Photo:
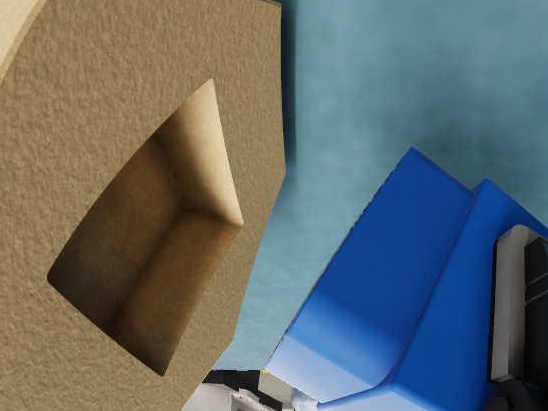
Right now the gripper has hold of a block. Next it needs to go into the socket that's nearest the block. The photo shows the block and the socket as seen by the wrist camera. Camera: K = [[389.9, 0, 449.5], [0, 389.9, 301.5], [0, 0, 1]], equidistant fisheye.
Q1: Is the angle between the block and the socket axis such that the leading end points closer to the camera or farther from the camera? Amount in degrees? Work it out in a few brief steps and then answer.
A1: If it were straight, the block would be seen about 78° from end-on
It's seen about 90° from end-on
Its back end leans 90 - 78 = 12° farther from the camera, so its leading end points closer to the camera
So: Closer, 12°
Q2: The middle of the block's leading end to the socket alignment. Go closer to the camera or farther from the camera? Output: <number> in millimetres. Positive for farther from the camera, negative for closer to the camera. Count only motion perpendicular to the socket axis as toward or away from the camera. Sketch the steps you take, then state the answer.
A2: Leading end at (328, 262), socket at (172, 240)
Gap along the axis ≈ 45.5 mm
Pushed straight in, it lands at (193, 217)
Its miss has a component of 12.5 px farther from the camera
Scale that way ≈ 1.77 px/mm
Offset = 12.5 / 1.77 = 7.1 mm
So: -7.1
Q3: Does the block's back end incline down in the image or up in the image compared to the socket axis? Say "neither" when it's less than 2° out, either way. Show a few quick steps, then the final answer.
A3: Leading end at (328, 262)
50 mm back along its center line: (470, 355)
If it were straight, that would be at (501, 320)
The difference has a component of 43.0 px down in the image
At about 3.44 px/mm, that's 43.0 / 3.44 = 12.5 mm
Its back end leans asin(12.5 / 50) = 14° that way, so its leading end points up in the image
So: Down
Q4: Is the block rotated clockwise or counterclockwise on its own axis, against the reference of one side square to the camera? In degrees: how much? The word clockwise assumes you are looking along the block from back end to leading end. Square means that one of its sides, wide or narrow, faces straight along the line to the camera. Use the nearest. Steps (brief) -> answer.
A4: Across its leading end, its midline runs from (272, 355) to (375, 193)
Square to the camera, that would run from (272, 354) to (389, 175)
So it's rolled about 28° clockwise
So: Clockwise, 28°
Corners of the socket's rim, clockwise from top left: (212, 76), (243, 224), (163, 378), (44, 278)
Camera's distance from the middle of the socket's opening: 11.9 cm
